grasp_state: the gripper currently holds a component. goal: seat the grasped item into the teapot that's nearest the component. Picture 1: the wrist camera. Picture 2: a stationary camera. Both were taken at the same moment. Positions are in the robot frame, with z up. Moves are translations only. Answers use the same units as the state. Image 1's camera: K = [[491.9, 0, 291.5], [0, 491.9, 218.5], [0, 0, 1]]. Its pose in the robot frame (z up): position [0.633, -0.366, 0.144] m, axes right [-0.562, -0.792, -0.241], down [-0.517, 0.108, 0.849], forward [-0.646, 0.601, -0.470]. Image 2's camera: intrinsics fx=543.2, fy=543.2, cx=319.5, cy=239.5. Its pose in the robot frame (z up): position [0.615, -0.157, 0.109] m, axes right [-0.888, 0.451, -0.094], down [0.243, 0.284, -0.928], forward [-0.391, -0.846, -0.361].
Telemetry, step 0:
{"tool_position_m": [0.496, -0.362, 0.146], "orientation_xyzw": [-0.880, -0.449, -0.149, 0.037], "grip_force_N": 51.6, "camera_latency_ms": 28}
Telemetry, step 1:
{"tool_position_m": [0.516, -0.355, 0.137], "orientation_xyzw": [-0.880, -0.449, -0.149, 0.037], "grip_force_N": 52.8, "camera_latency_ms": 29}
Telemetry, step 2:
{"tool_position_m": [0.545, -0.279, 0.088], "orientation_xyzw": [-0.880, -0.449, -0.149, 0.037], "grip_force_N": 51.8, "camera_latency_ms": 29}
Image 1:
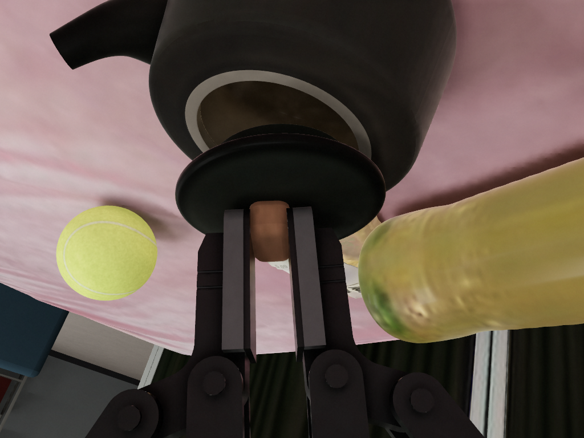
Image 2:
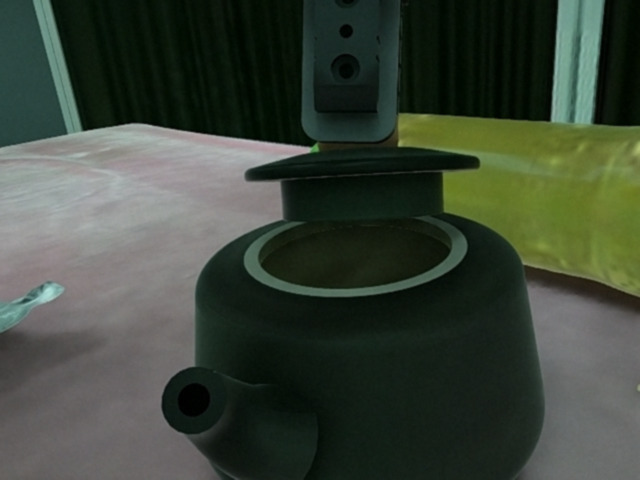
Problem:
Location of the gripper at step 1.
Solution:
[0.516, -0.355, 0.137]
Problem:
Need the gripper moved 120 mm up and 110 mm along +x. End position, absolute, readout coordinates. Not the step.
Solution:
[0.655, -0.279, 0.208]
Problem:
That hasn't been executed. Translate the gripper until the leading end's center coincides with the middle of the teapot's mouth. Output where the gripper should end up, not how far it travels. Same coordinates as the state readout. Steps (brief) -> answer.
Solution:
Now at [0.545, -0.279, 0.088]
Move by [0.004, 0.001, -0.007]
x: 0.545 + 0.004 = 0.549
y: -0.279 + 0.001 = -0.278
z: 0.088 - 0.007 = 0.081
Final answer: [0.549, -0.278, 0.081]
